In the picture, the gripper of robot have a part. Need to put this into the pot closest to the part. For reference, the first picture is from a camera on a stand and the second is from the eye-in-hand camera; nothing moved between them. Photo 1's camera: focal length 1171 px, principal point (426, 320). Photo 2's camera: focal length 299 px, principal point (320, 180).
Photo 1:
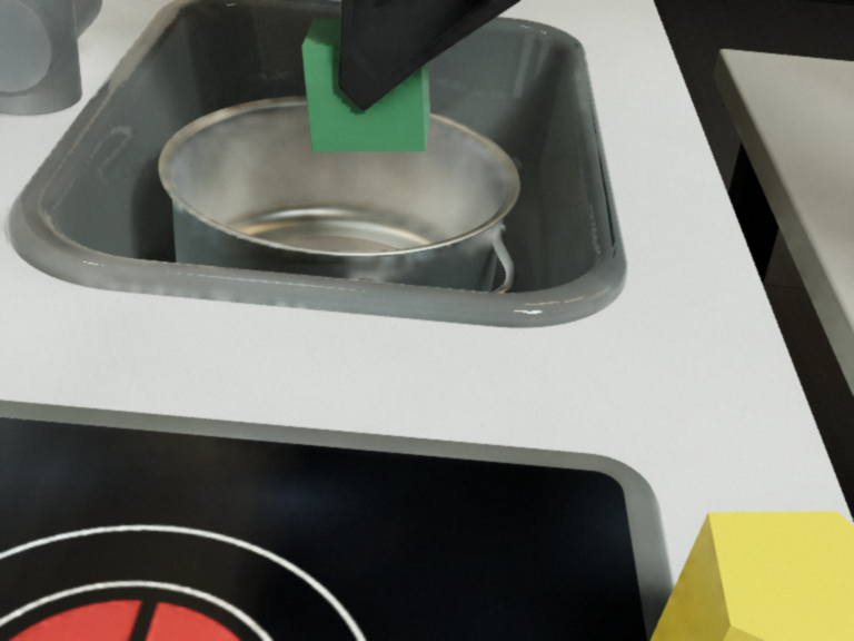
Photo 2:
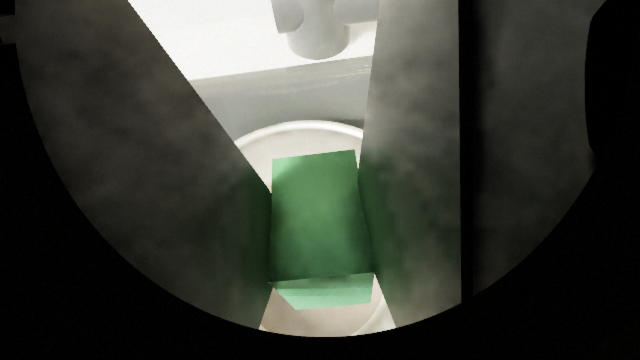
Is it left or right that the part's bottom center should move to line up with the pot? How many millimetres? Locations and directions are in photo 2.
12 mm left

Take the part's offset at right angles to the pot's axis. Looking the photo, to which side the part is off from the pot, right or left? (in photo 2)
Right

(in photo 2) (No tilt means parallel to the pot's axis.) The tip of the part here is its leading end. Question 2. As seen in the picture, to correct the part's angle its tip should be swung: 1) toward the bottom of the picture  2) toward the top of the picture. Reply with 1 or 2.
2

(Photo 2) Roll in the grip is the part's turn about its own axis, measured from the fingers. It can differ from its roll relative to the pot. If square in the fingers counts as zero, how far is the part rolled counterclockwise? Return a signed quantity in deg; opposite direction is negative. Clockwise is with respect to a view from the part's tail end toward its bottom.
-1

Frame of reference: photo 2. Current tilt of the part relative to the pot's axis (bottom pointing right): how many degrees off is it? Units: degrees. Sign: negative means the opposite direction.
+2

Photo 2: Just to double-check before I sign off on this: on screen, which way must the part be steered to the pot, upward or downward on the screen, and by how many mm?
Upward, 8 mm
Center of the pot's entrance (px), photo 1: (342, 164)
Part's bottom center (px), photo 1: (372, 135)
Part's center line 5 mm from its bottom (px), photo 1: (371, 121)
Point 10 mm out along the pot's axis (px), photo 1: (343, 137)
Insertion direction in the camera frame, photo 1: [-0.08, 0.84, 0.54]
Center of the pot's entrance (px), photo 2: (300, 238)
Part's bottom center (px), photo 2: (328, 253)
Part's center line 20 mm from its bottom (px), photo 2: (322, 232)
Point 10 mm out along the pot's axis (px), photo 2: (296, 231)
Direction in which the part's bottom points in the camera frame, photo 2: [0.11, 0.54, 0.83]
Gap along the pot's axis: 7 mm
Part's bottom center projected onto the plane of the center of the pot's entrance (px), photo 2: (329, 256)
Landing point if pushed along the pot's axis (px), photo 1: (371, 153)
